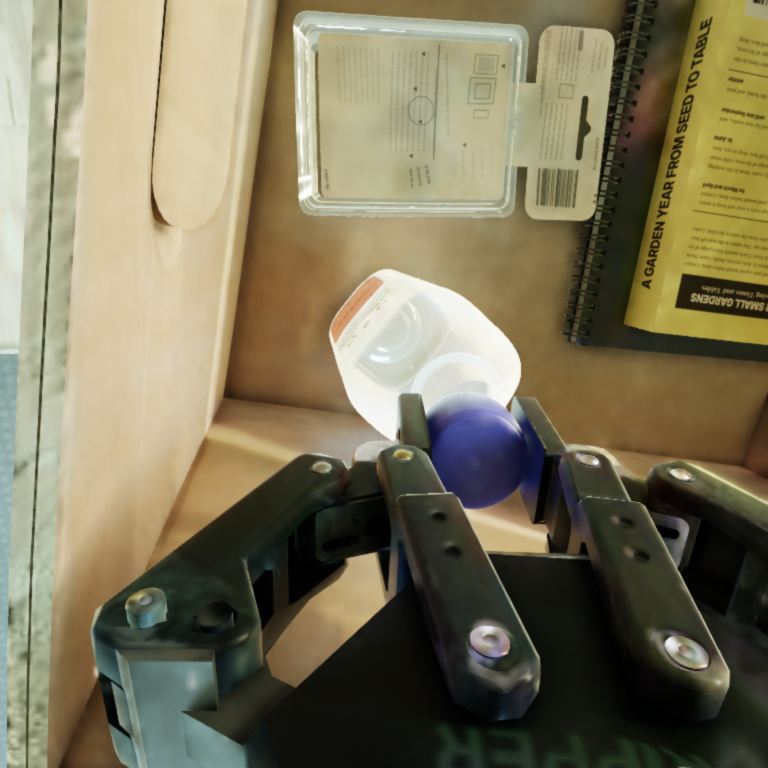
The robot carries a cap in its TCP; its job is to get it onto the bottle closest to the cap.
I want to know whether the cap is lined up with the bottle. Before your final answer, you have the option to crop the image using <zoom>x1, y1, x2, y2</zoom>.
<zoom>360, 320, 550, 510</zoom>
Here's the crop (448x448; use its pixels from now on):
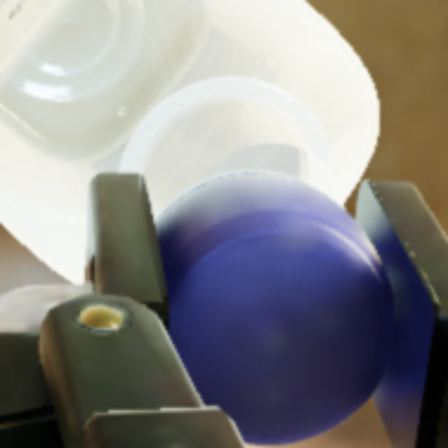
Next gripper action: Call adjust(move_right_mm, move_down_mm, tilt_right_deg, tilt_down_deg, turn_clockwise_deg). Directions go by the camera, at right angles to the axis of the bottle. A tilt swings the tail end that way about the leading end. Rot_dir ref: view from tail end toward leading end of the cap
adjust(4.7, -4.2, 9, 3, 0)
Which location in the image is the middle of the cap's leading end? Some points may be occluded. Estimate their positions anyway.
(246, 276)
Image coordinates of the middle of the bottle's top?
(264, 225)
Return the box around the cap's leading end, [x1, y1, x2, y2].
[134, 166, 358, 381]
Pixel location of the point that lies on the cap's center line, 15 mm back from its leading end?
(264, 315)
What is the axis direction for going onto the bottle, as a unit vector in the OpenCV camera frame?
[-0.15, -0.26, 0.95]
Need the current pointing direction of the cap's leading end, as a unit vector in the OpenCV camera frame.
[0.00, -0.22, 0.98]
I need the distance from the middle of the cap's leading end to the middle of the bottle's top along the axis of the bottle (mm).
8
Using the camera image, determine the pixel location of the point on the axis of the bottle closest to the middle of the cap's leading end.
(283, 243)
